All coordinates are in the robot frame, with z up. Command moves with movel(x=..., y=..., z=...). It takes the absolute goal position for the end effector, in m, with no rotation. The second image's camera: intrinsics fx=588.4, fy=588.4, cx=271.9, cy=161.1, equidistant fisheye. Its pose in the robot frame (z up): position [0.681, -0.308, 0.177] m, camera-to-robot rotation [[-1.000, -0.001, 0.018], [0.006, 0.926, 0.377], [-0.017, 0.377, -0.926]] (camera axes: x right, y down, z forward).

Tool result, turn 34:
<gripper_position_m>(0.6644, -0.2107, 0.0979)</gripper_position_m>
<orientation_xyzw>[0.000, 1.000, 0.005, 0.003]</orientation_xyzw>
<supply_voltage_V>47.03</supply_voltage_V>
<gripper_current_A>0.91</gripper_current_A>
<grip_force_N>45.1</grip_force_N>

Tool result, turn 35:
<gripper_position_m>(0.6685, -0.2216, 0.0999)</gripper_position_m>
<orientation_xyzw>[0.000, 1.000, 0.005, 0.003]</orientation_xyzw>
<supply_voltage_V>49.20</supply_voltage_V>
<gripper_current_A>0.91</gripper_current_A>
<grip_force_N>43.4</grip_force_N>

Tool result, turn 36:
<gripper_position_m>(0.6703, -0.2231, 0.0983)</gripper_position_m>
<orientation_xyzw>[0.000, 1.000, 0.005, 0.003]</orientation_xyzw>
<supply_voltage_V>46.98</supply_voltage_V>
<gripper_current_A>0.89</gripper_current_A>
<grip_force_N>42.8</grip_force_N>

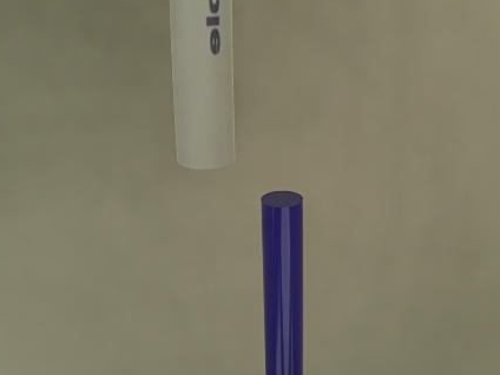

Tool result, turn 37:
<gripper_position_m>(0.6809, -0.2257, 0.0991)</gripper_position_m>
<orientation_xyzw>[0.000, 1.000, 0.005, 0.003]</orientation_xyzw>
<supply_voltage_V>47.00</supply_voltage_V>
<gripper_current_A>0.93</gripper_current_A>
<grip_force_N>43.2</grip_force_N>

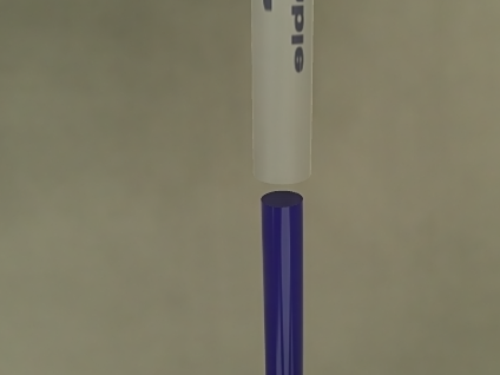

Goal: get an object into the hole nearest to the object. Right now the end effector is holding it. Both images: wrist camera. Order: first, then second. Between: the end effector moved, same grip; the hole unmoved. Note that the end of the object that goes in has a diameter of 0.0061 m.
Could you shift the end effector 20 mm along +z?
movel(x=0.6809, y=-0.2257, z=0.1191)
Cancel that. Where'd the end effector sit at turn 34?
(0.6644, -0.2107, 0.0979)
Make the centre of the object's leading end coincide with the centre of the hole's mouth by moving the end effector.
movel(x=0.6809, y=-0.2287, z=0.0971)
